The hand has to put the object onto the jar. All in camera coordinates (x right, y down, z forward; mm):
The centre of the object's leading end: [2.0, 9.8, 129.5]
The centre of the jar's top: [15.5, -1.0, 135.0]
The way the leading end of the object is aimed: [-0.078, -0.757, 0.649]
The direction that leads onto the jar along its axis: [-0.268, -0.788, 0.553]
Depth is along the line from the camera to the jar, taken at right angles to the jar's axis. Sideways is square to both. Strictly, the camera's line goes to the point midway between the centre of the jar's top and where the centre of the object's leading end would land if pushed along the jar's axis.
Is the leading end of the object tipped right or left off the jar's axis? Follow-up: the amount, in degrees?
right, 9 deg

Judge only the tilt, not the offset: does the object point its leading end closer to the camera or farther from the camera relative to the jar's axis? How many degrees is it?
farther, 8 deg

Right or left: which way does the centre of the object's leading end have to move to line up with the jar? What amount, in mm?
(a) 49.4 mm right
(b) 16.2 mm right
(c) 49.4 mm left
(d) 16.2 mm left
b
